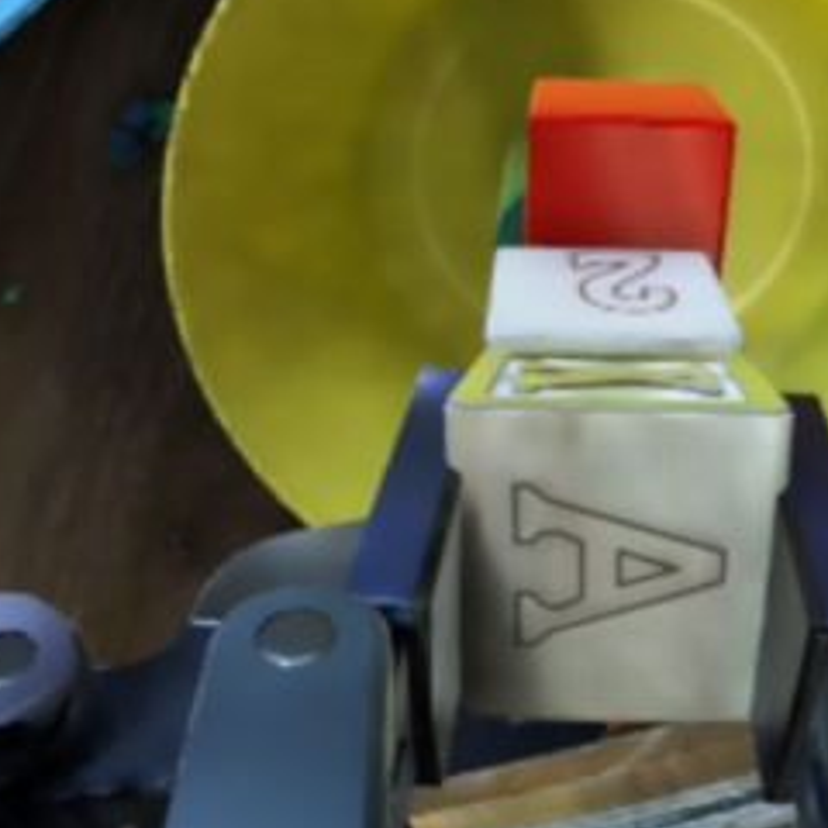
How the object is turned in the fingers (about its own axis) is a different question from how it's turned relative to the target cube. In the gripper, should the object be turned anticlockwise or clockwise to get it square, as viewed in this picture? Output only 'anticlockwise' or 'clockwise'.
clockwise

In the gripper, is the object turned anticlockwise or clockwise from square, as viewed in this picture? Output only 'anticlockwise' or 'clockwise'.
anticlockwise

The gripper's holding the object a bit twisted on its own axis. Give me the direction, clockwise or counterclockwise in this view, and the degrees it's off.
Counterclockwise, 3°

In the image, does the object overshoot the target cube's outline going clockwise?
No.

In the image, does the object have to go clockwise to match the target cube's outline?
Yes.

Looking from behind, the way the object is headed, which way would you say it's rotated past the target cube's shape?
Counterclockwise.

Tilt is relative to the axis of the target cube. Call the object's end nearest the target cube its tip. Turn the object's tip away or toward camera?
toward
